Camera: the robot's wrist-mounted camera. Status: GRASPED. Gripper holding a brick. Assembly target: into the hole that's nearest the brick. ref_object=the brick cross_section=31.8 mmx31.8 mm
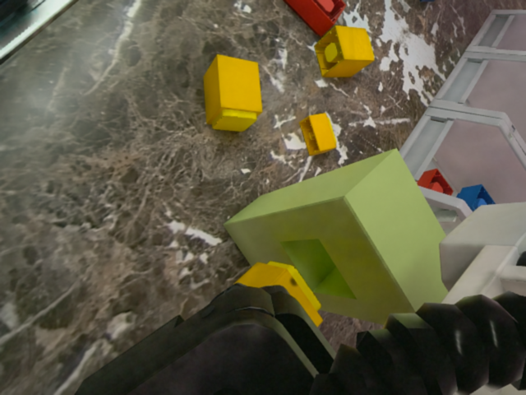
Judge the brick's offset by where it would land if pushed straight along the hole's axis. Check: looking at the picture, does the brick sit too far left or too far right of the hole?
Too far left
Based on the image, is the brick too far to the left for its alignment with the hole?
Yes
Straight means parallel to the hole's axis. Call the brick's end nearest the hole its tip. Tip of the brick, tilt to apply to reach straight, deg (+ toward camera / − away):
-5°
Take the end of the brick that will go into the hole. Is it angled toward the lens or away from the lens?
Toward the lens
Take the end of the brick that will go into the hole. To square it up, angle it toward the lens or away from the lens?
Away from the lens
